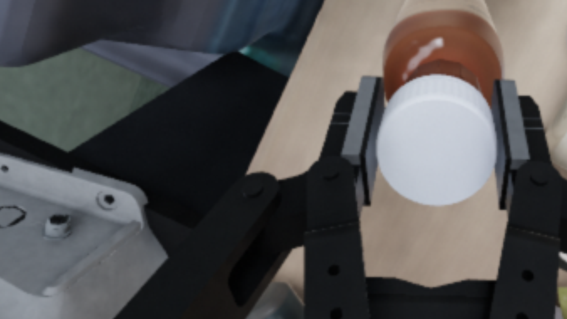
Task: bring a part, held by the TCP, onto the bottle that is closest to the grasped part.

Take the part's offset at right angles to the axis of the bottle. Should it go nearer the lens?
No
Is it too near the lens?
Yes
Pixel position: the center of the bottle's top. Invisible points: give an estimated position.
(441, 113)
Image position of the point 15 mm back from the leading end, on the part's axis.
(436, 145)
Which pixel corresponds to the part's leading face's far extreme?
(434, 173)
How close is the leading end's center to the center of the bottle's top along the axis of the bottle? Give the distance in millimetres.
13 mm
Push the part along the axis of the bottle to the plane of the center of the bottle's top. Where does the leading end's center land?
(438, 110)
